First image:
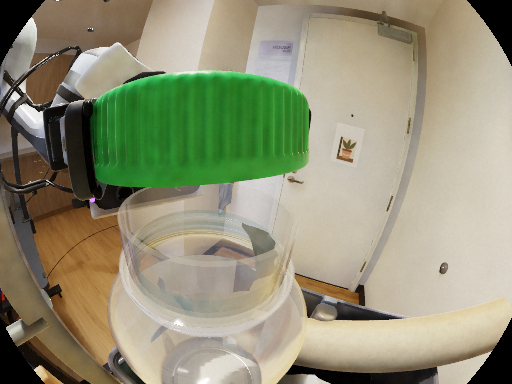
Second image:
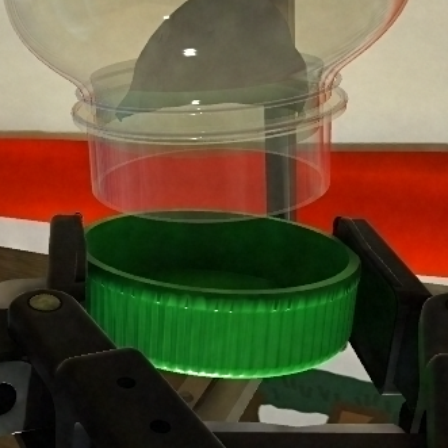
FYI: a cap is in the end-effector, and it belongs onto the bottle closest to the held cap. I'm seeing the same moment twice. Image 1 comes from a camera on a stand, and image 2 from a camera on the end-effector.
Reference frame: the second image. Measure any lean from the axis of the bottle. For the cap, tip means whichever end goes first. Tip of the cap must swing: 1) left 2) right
1
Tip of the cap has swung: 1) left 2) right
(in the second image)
2
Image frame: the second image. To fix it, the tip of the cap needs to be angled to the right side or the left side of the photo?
It needs to be angled to the left side.
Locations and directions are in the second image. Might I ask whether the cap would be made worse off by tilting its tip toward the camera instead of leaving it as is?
No
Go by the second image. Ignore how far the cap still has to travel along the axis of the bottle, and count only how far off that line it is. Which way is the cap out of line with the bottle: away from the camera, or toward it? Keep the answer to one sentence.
It is out of line toward the camera.
